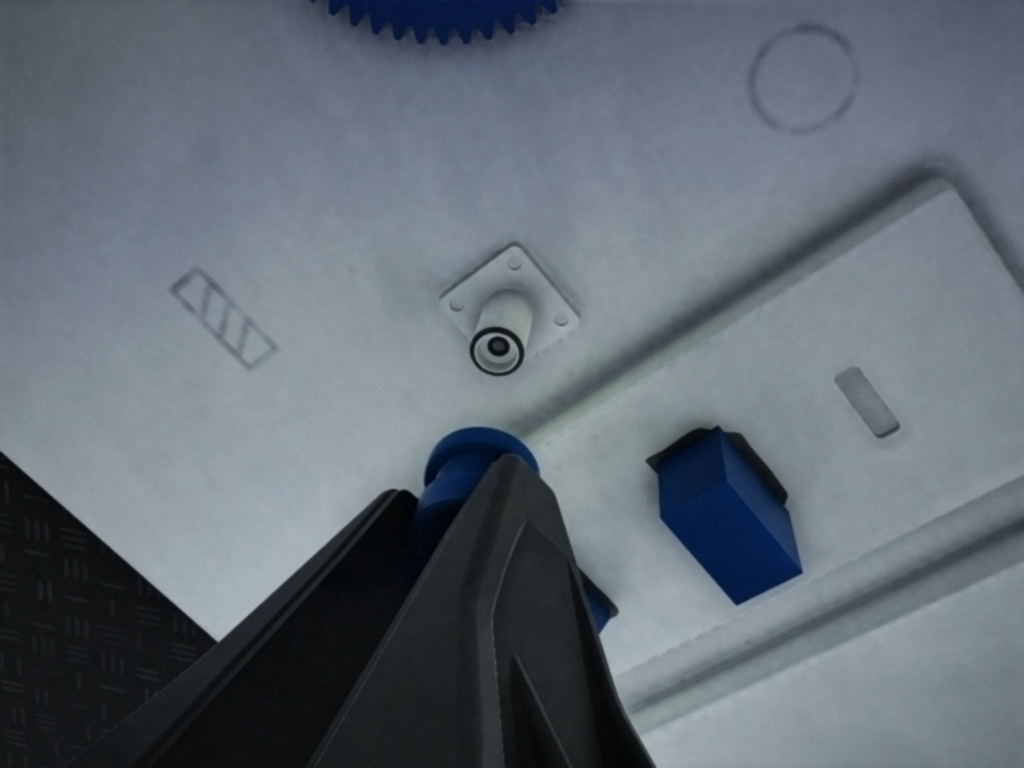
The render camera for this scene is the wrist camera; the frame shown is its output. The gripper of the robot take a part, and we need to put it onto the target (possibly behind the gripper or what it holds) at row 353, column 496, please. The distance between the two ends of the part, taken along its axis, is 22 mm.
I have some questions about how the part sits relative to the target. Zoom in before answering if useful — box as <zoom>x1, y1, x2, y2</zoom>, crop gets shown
<zoom>350, 270, 650, 570</zoom>
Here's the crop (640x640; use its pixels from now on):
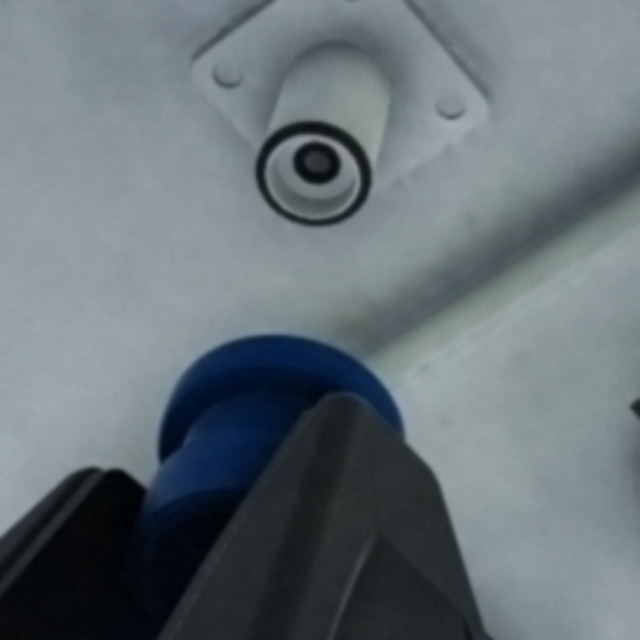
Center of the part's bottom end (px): (285, 433)
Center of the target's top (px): (312, 177)
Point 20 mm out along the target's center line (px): (270, 320)
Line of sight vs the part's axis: 36°
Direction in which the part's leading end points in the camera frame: [0.13, -0.49, 0.86]
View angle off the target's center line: 28°
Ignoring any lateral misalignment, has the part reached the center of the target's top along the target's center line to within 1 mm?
No
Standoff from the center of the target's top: 29 mm
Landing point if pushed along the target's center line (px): (345, 205)
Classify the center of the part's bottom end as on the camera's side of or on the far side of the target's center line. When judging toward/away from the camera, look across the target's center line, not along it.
Far side
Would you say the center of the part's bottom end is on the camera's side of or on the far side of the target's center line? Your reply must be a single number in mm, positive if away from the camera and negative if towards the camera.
+1
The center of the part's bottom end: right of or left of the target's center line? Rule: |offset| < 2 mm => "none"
Right
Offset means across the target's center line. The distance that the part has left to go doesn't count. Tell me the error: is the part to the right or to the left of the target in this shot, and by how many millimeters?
To the right, 3 millimeters
